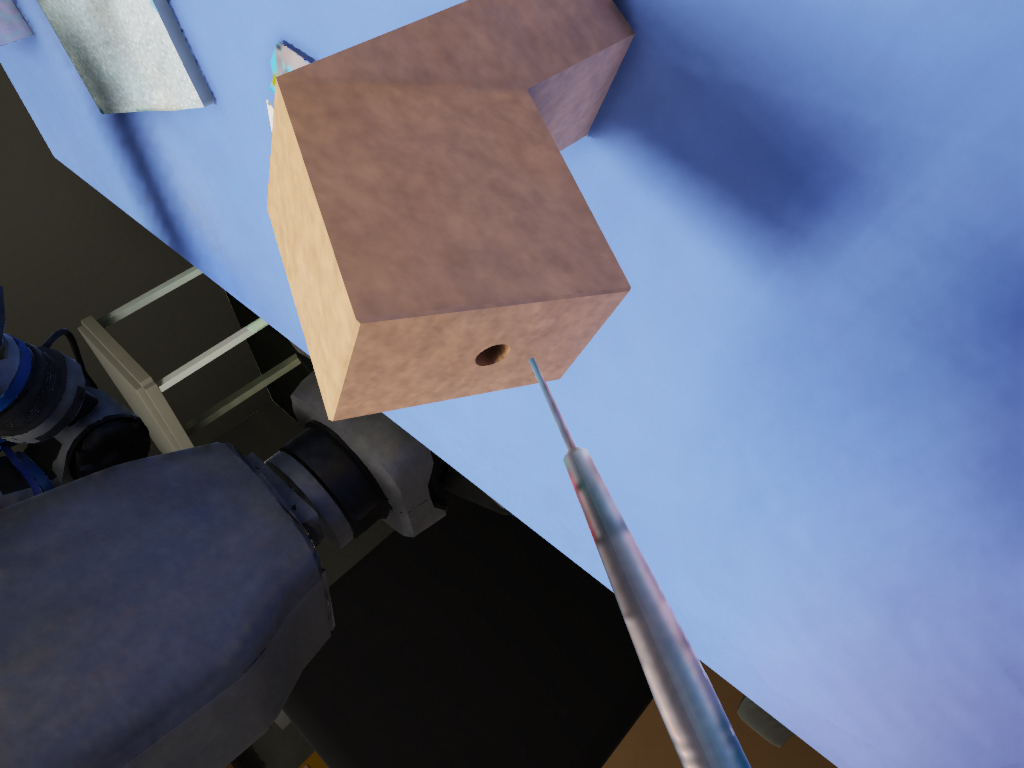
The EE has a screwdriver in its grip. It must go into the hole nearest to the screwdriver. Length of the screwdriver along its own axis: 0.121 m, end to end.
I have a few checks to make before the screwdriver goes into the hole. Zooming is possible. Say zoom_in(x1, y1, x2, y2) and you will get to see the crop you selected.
zoom_in(430, 300, 610, 480)
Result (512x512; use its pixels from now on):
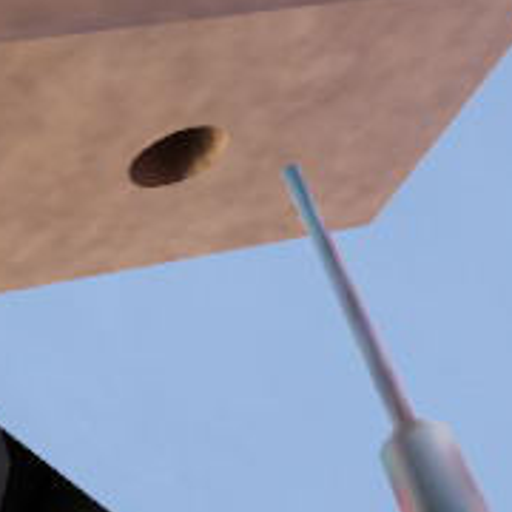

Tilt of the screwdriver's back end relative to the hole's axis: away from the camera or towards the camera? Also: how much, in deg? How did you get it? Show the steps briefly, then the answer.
If it were straight, the screwdriver would be seen about 67° from end-on
It's seen about 66° from end-on
Its back end leans 67 - 66 = 1° towards the camera, so its leading end points away from the camera
So: Towards, 1°

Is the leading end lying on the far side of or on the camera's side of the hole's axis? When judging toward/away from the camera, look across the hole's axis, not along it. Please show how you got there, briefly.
Leading end at [289, 168], hole at [177, 157]
Gap along the axis ≈ 2.1 mm
Pushed straight in, it lands at [277, 141]
Its miss has a component of 23.8 px away from the camera
Scale that way ≈ 6.65 px/mm
Offset = 23.8 / 6.65 = 3.6 mm
So: Far side

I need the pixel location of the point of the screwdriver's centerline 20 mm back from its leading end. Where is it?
[417, 451]

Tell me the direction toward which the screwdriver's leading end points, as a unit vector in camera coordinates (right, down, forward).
[-0.37, -0.85, 0.38]

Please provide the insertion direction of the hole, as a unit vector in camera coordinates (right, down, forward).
[-0.36, -0.86, 0.38]
